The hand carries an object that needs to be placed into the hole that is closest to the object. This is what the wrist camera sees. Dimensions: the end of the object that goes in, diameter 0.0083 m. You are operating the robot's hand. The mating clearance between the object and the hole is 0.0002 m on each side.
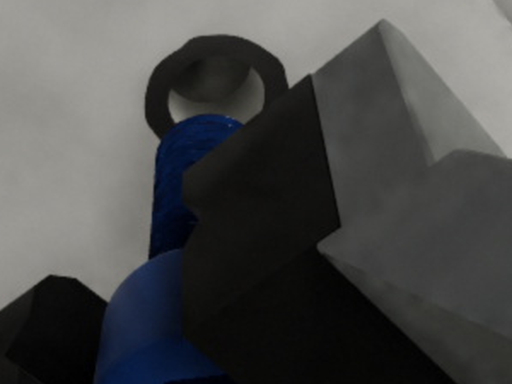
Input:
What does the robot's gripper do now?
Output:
Tilt the object's rear end 7° right and 3° towards the camera, pivoting on its leading end. Move the object 0.002 m right and 0.002 m away from the camera. Then push it straight in.
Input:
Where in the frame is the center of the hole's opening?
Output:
(217, 101)
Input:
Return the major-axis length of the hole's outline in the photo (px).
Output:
98 px
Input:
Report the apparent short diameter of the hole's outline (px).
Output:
89 px
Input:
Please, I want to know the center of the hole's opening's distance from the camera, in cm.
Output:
9.7 cm
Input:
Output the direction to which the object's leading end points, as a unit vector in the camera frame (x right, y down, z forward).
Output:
[-0.04, -0.50, 0.86]
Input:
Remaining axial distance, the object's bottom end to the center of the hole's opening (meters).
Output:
0.014 m
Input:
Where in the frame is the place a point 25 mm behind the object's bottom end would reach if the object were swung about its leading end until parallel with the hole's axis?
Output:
(252, 348)
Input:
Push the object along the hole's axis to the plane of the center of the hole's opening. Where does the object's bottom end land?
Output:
(193, 90)
